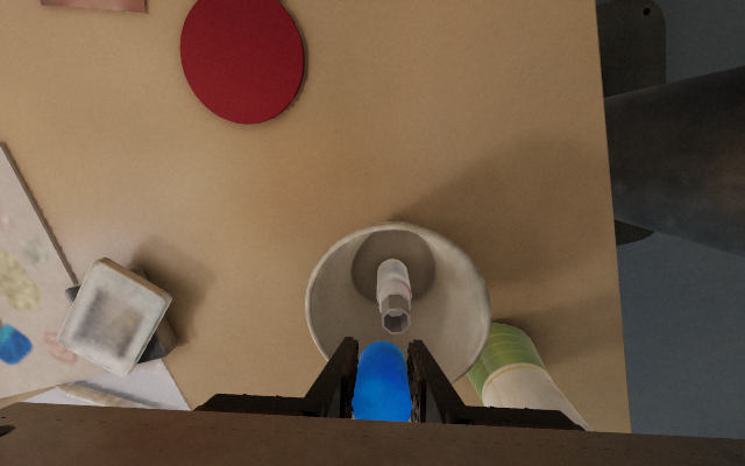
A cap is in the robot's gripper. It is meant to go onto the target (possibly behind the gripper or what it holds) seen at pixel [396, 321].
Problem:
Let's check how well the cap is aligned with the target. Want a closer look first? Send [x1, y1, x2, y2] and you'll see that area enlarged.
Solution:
[250, 236, 480, 466]
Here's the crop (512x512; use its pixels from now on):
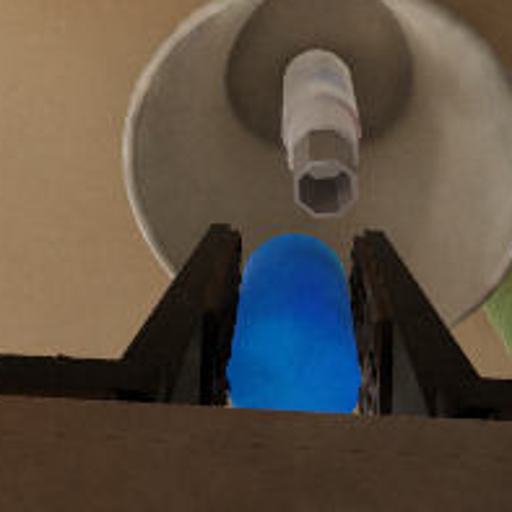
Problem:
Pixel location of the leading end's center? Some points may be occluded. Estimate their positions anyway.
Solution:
[294, 284]
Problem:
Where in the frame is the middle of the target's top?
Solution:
[325, 189]
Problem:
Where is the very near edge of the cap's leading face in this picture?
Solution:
[292, 233]
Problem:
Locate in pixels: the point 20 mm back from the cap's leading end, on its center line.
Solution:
[294, 331]
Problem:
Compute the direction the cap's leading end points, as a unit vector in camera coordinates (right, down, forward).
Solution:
[0.03, -0.06, 1.00]
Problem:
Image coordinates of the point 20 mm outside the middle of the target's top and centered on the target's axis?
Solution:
[329, 231]
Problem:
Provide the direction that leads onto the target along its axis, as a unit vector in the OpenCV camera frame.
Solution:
[0.03, -0.25, 0.97]
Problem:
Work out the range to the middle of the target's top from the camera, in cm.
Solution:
20.4 cm
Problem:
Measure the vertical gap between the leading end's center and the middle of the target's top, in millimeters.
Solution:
36.2
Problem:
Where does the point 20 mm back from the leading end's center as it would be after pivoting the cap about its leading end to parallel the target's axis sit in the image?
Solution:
[294, 349]
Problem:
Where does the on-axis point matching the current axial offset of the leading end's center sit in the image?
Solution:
[332, 273]
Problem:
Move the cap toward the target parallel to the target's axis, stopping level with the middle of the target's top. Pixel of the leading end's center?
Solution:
[294, 199]
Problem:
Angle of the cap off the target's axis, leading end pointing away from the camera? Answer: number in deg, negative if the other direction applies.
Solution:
+11
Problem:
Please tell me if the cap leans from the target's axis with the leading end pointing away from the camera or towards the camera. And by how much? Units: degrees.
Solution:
11° away
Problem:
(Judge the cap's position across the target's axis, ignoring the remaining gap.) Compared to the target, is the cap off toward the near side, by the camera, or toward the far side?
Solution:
Toward the far side, 2.8 mm.
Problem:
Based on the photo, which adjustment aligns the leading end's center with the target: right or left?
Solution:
Right
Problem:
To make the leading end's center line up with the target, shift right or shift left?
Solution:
Right
